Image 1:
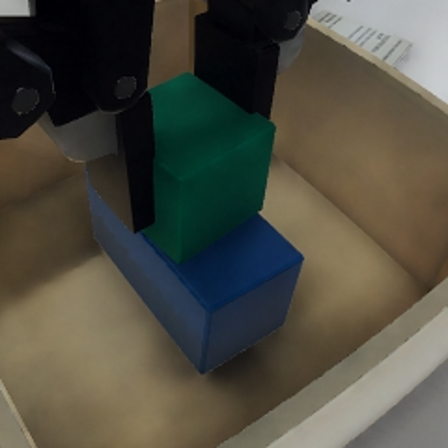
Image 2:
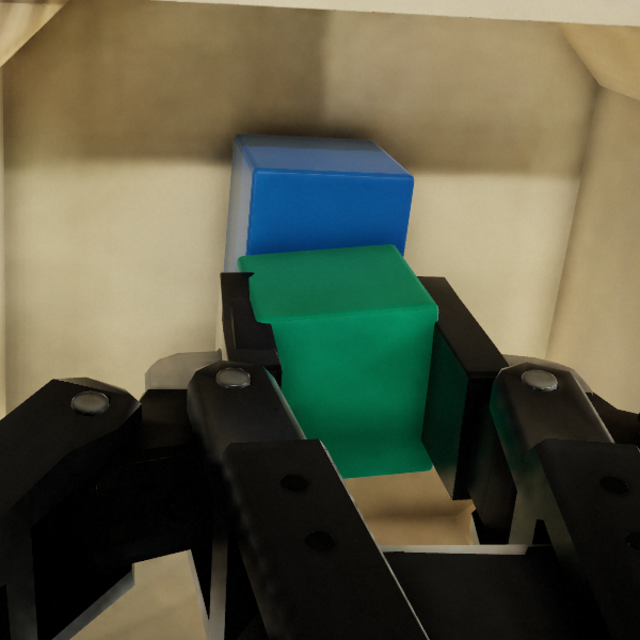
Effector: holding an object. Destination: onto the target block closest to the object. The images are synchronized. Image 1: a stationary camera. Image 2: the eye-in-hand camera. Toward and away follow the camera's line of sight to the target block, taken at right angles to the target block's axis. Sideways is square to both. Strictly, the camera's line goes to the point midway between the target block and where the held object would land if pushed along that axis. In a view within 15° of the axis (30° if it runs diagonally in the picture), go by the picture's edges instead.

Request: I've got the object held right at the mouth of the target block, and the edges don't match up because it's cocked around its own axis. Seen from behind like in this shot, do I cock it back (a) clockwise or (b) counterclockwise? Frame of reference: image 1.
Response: a
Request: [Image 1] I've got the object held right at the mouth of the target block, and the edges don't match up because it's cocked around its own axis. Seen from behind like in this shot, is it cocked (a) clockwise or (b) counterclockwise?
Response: b
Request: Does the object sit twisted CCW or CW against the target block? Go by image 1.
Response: It sits twisted 7° CCW.
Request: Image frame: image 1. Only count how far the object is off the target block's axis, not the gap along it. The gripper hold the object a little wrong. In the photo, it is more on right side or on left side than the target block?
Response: Left side
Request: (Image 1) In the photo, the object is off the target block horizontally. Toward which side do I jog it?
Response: The right side
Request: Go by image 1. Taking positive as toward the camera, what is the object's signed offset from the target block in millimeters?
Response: -0.6 mm
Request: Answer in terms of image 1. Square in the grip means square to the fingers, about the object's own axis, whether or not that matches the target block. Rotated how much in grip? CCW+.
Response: +5°
